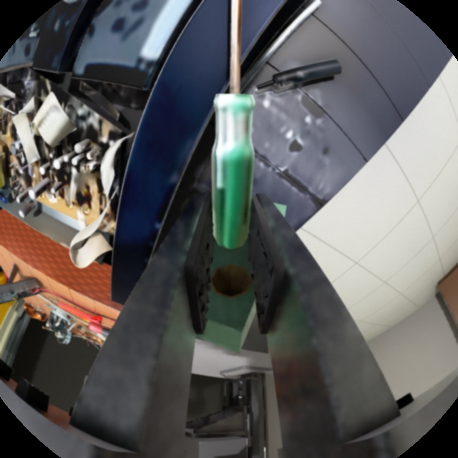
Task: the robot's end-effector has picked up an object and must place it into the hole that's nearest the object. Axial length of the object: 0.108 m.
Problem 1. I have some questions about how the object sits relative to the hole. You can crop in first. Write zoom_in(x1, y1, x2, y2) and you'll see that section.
zoom_in(100, 110, 340, 350)
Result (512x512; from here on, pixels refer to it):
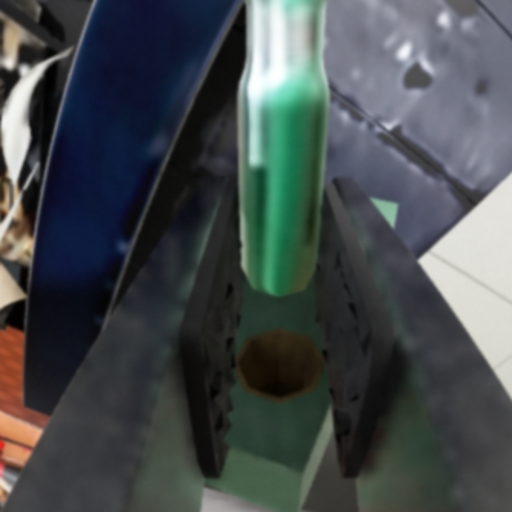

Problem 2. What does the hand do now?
Shift the object 1.9 mm closer to the camera. Then slide it straight in.
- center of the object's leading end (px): [278, 276]
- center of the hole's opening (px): [279, 363]
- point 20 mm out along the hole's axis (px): [278, 302]
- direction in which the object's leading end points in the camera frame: [-0.02, 0.77, 0.64]
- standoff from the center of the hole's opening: 25.4 mm
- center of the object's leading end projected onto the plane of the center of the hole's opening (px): [279, 356]
